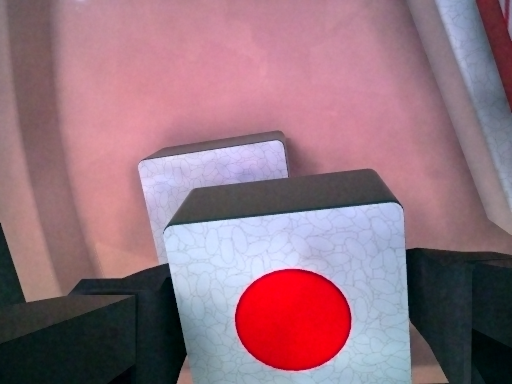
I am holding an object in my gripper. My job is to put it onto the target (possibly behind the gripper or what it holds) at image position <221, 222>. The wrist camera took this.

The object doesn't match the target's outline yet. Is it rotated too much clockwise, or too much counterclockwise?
It's rotated too much clockwise.
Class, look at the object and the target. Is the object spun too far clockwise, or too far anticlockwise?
clockwise
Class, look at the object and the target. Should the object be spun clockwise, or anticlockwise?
anticlockwise
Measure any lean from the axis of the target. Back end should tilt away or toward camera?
toward
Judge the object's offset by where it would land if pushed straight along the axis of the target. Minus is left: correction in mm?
-17.3 mm
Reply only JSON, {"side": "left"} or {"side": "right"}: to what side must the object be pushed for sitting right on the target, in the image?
{"side": "left"}
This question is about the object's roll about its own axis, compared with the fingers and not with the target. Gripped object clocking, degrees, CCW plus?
+2°
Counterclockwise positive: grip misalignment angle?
+2°
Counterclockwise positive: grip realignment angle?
-2°
